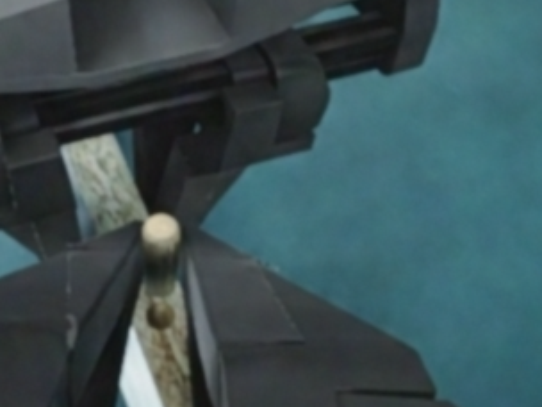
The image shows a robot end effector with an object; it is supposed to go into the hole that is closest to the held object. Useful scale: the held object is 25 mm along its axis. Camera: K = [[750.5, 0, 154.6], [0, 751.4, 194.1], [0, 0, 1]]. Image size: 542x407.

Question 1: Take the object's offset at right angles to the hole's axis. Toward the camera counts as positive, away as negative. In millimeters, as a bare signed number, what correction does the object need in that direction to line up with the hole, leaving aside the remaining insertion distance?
-2

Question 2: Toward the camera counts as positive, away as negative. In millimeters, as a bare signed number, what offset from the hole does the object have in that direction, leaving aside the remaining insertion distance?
2

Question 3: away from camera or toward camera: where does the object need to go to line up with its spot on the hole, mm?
away from camera, 2 mm
